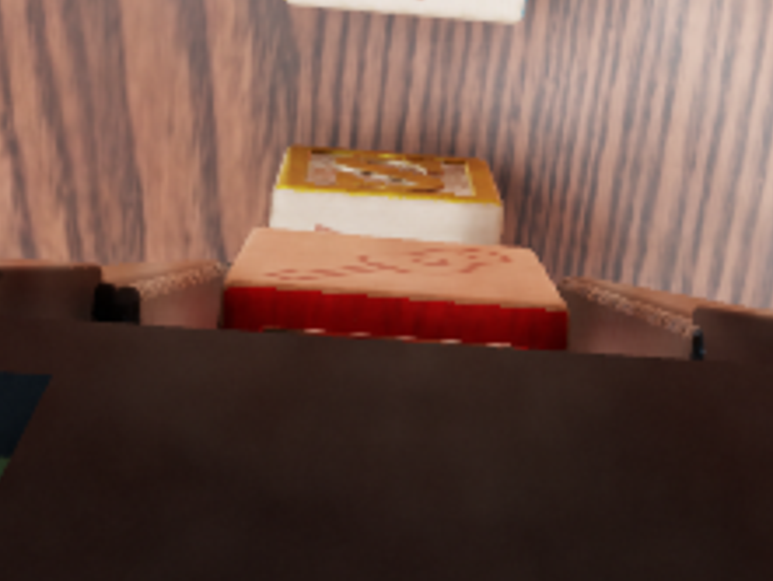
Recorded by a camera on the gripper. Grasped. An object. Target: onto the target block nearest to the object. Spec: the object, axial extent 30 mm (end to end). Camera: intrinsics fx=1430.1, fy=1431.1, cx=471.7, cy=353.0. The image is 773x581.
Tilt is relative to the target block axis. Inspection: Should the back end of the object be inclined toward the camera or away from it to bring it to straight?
The back end should be inclined 5° away from the camera.

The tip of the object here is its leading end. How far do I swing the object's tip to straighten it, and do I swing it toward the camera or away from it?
5°, toward the camera

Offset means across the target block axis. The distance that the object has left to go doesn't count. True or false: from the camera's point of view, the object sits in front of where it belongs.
True

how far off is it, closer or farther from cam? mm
closer, 3.7 mm

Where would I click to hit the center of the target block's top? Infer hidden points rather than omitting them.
x=381, y=307

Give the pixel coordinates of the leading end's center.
x=383, y=374

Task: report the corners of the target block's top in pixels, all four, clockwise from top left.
x=271, y=186, x=506, y=203, x=485, y=420, x=261, y=407

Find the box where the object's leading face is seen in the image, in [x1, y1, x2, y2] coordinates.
[234, 223, 537, 515]

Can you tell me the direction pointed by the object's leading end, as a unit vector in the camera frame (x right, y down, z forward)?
[-0.06, -0.24, 0.97]

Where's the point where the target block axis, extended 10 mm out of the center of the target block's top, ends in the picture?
x=381, y=331

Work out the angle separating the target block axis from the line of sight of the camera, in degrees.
17 degrees

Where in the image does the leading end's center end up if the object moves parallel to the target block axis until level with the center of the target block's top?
x=383, y=279
